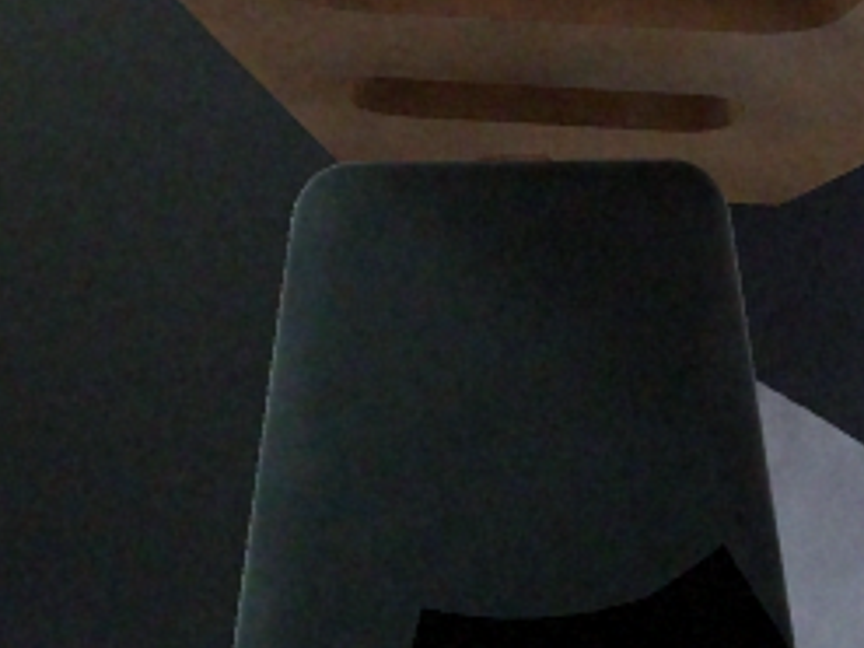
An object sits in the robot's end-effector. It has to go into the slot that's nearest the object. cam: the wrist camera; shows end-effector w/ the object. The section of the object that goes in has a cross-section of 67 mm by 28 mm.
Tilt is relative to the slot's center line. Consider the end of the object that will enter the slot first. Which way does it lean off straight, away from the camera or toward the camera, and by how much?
Away from the camera, 16°
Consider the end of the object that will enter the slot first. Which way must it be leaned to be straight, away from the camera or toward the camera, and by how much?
Toward the camera, 16°
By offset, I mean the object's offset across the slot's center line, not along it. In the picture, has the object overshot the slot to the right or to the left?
It has overshot to the left.
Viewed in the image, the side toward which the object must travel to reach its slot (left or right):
Right
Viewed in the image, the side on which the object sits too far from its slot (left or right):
Left
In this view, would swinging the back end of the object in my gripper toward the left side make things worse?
No
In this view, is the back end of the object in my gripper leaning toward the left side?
No
